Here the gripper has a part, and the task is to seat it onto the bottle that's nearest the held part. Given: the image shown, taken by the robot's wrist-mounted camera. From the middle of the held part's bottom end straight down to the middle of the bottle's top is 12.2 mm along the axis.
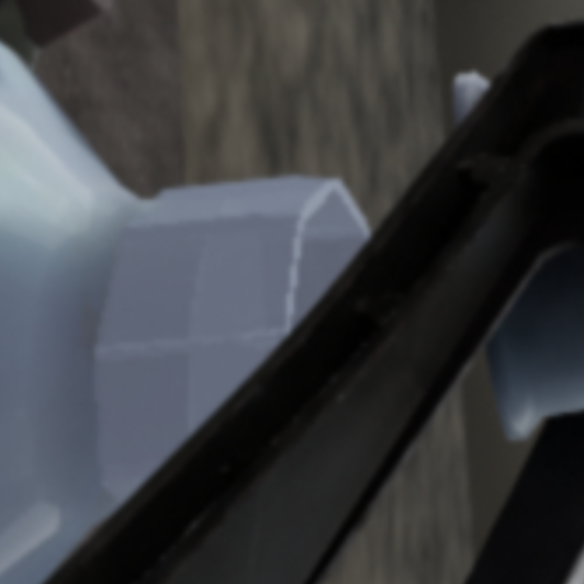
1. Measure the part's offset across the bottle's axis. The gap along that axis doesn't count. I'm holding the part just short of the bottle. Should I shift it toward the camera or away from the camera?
I should shift it toward the camera.

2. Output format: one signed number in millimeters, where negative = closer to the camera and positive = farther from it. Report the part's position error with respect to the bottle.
7.3

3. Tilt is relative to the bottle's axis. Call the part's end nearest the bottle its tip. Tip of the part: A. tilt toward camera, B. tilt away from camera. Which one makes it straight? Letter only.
B

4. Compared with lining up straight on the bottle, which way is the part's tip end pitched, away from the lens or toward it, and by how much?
Toward the lens, 6°

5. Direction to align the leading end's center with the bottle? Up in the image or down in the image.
down

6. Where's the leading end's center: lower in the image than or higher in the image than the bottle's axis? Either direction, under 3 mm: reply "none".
higher

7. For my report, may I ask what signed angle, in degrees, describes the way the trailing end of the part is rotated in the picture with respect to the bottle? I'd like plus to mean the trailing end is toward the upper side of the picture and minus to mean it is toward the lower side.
+4°

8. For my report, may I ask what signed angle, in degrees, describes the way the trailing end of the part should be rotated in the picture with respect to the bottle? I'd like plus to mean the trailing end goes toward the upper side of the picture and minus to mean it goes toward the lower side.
-4°

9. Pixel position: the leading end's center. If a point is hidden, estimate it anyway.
(484, 251)

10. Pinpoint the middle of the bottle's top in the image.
(342, 334)

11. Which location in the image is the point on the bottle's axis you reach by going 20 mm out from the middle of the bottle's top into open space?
(559, 313)

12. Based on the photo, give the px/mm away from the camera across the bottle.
3.3

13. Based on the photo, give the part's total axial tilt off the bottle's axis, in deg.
7 deg
